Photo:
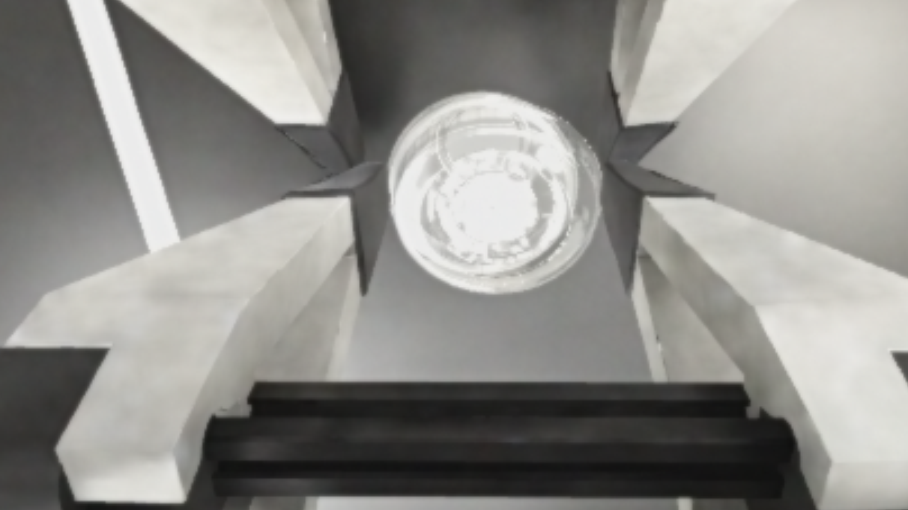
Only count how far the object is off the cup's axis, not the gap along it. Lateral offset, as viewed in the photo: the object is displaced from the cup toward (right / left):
Right

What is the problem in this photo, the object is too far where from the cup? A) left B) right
B

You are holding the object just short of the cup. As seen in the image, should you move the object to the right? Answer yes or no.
No

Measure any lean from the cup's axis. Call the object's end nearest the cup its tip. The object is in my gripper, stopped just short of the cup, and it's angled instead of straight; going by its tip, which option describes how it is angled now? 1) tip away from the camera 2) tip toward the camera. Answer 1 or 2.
2
